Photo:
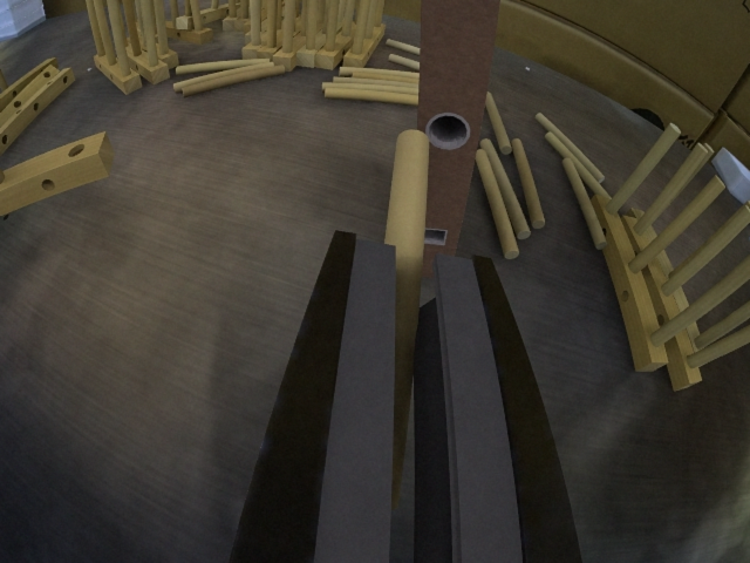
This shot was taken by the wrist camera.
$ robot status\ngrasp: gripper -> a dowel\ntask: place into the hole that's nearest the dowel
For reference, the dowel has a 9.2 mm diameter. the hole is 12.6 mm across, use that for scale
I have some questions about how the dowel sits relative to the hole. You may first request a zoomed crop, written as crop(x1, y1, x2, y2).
crop(330, 50, 540, 260)
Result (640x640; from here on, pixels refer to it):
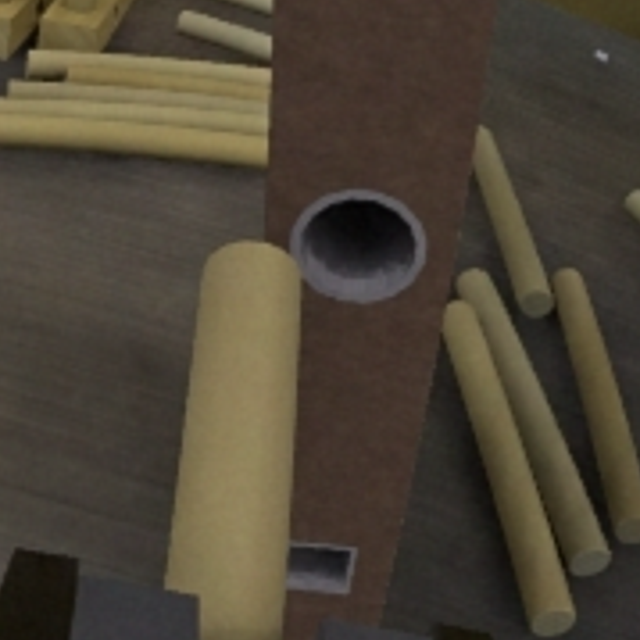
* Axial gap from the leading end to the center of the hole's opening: 16.2 mm
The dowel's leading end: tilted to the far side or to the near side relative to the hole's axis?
Near side
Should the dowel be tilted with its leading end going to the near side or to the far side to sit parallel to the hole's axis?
Far side
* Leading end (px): [252, 273]
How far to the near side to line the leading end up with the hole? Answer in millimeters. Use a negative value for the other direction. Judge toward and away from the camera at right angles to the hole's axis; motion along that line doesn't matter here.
-6.8
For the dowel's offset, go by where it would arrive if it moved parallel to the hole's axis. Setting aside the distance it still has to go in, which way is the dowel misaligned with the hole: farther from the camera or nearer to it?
Nearer
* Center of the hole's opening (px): [358, 247]
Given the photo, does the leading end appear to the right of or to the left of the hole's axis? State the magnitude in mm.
Left, 10.6 mm
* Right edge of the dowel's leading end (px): [302, 275]
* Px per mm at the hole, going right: 9.1
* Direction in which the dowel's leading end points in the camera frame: [0.12, -0.92, 0.38]
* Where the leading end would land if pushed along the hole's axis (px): [260, 191]
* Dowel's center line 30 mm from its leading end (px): [229, 540]
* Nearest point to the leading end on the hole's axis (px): [361, 335]
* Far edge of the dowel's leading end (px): [253, 307]
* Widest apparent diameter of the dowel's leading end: 99 px
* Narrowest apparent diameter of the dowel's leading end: 68 px
